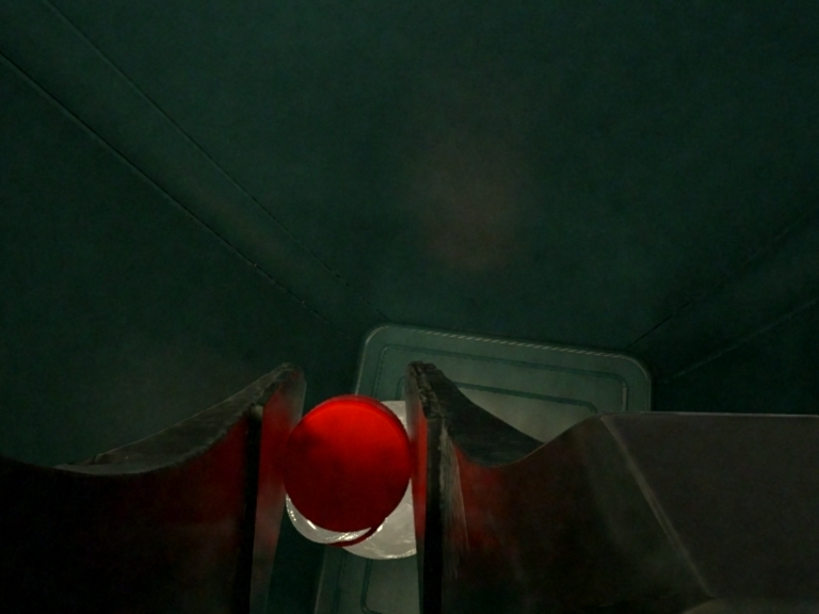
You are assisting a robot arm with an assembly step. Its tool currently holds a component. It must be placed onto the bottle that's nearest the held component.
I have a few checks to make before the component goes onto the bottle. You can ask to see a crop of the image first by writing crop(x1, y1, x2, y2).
crop(160, 294, 480, 614)
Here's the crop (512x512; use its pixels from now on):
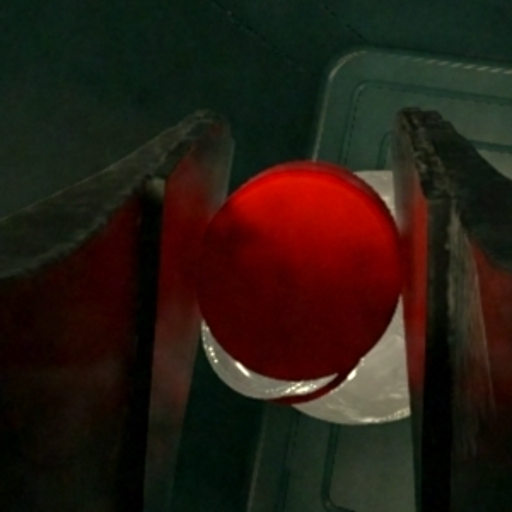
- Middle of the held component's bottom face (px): (306, 258)
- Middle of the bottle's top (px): (264, 323)
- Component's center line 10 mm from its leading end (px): (300, 271)
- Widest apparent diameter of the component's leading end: 198 px
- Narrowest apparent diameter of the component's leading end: 191 px
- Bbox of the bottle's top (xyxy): [200, 251, 331, 398]
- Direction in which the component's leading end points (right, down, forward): [-0.02, 0.09, 1.00]
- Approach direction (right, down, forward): [0.21, 0.25, 0.94]
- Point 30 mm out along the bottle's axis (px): (186, 347)
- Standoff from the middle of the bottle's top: 12.1 mm
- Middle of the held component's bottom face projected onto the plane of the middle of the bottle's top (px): (328, 255)
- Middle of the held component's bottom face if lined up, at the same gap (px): (237, 331)
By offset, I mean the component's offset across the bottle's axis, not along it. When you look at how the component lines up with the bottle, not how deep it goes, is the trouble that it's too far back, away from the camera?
No
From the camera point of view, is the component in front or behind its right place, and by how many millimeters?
In front, 13.7 mm
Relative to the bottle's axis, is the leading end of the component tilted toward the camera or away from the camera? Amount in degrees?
Away, 12°
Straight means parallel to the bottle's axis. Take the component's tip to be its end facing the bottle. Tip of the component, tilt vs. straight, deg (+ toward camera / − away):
-12°
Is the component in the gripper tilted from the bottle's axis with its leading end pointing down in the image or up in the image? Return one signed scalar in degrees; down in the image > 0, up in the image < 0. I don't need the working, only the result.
-12
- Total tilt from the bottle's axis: 17°
